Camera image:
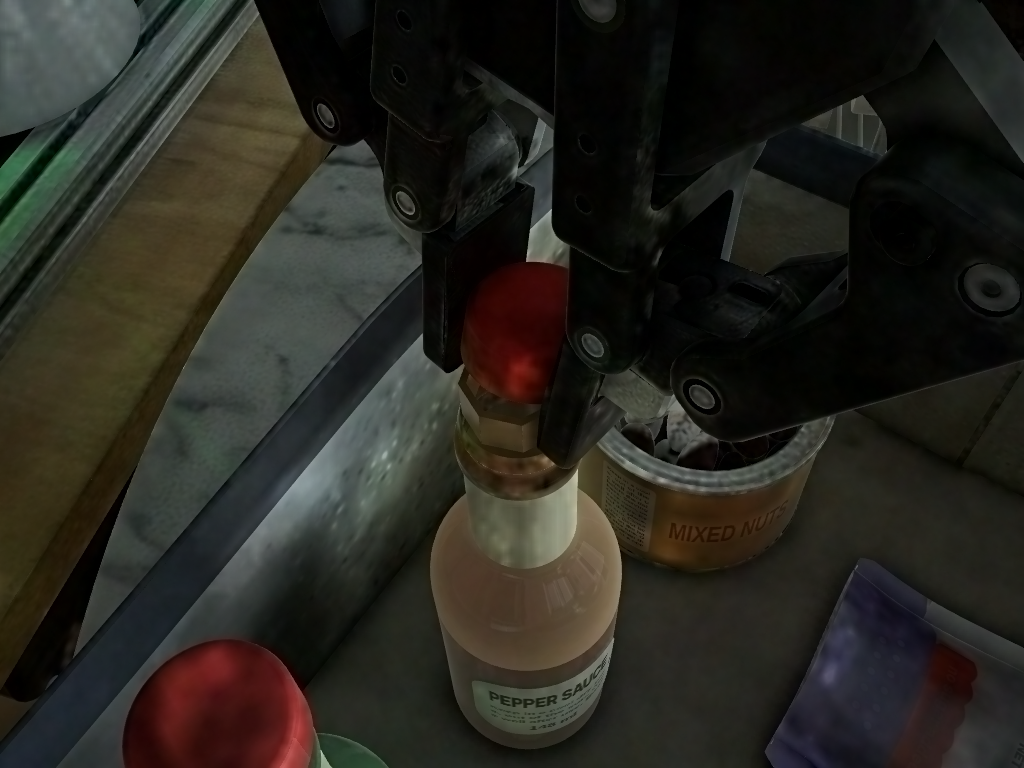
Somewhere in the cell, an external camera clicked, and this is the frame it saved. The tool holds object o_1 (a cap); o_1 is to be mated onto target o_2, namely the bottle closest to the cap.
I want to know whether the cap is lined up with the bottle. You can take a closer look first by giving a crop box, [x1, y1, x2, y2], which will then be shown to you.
[370, 240, 630, 500]
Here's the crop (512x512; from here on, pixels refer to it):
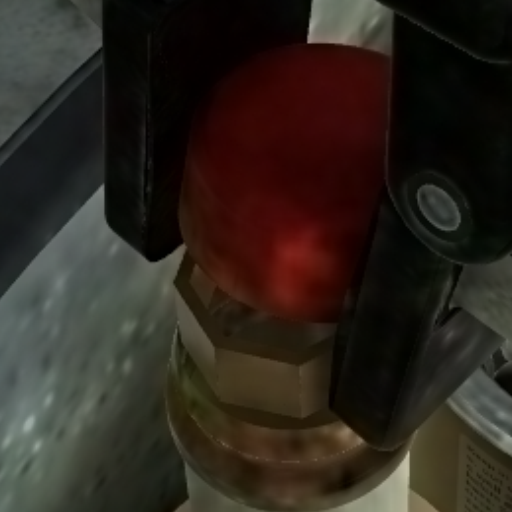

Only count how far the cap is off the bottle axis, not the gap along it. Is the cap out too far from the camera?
Yes

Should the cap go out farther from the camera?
No

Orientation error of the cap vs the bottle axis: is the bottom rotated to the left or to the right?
left

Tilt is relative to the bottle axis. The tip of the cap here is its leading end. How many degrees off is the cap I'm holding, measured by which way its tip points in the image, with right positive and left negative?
-6°

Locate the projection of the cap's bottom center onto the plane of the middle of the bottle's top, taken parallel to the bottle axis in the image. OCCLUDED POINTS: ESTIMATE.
[316, 233]

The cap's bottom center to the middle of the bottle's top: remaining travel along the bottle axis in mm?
1.9 mm

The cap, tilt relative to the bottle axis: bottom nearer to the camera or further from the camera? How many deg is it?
1° nearer

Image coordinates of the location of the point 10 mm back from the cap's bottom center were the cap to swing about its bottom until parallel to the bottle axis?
[313, 156]

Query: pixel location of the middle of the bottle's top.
[284, 270]

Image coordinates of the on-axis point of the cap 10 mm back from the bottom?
[324, 154]

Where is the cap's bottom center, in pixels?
[316, 221]

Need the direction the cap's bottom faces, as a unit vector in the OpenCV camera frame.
[-0.07, 0.58, 0.81]
